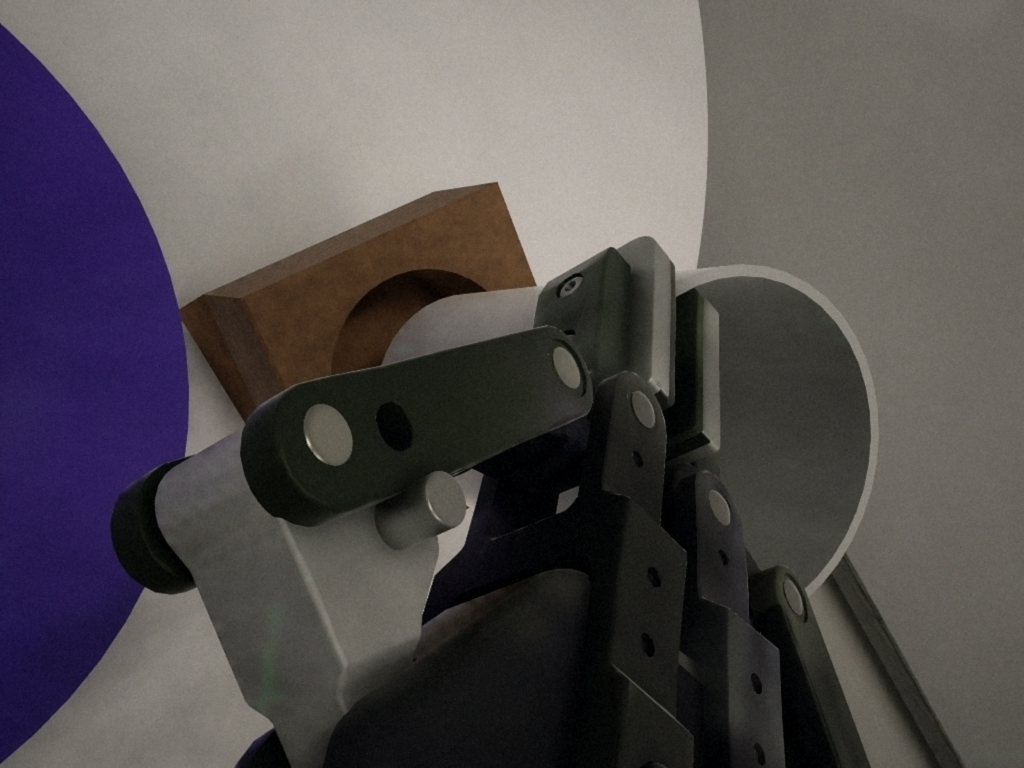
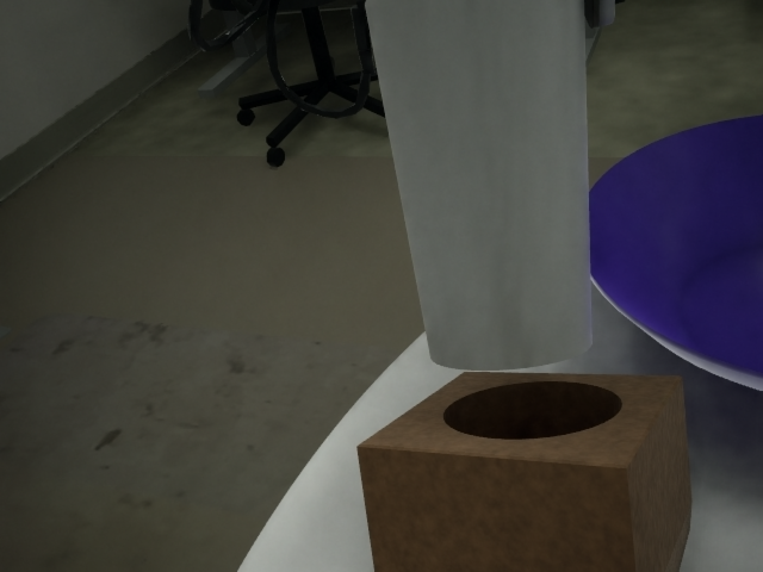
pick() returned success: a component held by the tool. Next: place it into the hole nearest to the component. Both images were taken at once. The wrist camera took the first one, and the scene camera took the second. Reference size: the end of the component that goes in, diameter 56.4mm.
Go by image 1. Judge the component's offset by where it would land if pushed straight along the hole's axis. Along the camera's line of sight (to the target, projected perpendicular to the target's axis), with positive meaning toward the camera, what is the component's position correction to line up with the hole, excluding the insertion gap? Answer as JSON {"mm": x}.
{"mm": 3.6}
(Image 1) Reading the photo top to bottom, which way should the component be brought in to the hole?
Toward the top
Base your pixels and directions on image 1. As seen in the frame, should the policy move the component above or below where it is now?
Above
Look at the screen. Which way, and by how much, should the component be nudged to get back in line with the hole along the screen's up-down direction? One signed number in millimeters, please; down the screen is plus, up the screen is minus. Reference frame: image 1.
-2.9 mm
